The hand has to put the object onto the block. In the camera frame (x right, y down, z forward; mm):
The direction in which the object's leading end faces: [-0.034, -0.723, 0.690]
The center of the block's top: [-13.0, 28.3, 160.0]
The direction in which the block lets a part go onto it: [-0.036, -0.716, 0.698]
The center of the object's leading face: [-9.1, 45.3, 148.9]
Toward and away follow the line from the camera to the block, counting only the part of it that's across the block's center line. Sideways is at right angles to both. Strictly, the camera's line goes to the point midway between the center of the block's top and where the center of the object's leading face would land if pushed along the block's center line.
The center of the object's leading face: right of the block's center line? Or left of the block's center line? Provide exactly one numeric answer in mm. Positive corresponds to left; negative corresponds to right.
-3
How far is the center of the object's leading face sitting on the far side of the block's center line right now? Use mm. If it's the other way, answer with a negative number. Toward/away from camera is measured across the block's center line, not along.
4
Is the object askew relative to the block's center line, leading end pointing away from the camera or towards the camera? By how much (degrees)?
0.6° towards
